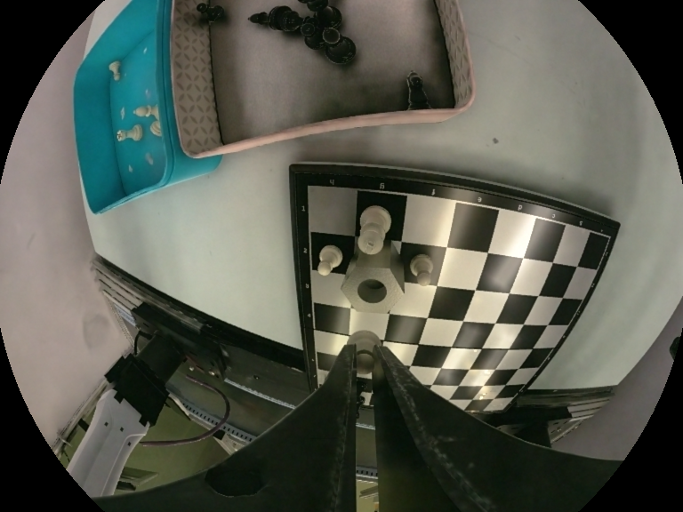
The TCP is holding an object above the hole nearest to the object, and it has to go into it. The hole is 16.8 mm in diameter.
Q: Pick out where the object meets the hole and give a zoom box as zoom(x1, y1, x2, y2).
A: zoom(290, 260, 490, 460)
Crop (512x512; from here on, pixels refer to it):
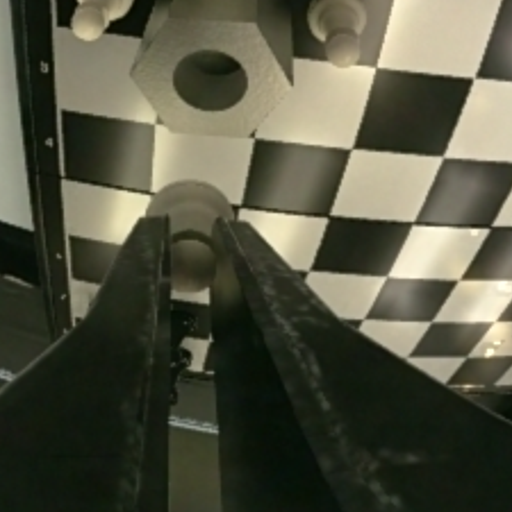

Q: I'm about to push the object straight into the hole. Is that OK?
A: Not yet. Swing the object's back end 4° left and 28° away from the camera, pivoting on its leading end. Move the object 1 mm left and 5 mm towards the camera. Then slide it straight in.

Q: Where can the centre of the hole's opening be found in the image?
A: (210, 81)

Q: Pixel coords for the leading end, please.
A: (189, 219)

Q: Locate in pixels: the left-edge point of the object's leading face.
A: (145, 212)

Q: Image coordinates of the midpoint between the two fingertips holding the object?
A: (191, 213)

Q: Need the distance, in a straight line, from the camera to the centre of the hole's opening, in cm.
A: 13.7 cm

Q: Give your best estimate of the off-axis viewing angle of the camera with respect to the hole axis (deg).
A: 36°

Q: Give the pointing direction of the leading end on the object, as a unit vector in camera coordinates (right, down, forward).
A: [0.09, 0.00, 1.00]

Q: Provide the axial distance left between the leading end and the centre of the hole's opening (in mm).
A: 37 mm

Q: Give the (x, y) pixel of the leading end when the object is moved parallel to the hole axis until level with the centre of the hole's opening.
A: (210, 99)

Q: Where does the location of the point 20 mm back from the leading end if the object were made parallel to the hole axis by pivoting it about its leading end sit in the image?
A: (171, 310)

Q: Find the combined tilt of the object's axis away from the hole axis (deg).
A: 28°
